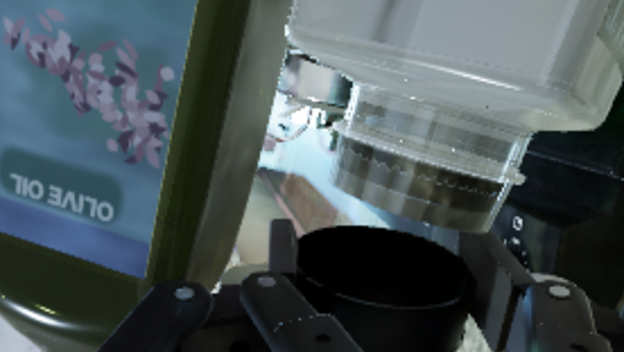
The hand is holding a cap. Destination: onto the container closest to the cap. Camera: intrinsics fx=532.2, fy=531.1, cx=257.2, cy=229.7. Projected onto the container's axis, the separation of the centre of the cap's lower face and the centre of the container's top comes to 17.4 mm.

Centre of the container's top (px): (405, 203)
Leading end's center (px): (380, 260)
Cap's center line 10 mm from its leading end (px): (375, 290)
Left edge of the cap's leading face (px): (292, 242)
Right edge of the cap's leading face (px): (477, 280)
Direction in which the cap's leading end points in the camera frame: [0.06, -0.92, -0.40]
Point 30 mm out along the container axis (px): (375, 293)
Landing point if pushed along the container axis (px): (398, 205)
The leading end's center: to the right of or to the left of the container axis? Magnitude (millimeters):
2 mm left
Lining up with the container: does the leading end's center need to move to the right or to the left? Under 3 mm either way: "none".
none
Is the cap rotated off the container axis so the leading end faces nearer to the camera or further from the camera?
Nearer
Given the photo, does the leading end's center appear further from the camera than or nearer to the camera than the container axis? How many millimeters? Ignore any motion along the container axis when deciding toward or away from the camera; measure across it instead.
Can't tell exactly from this view: somewhere between 14 mm nearer and 5 mm further. A closer look or another angle would help.
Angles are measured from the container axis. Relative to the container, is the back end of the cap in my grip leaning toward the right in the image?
Yes
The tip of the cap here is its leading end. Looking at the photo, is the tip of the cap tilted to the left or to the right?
To the left.
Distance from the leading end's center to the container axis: 8 mm
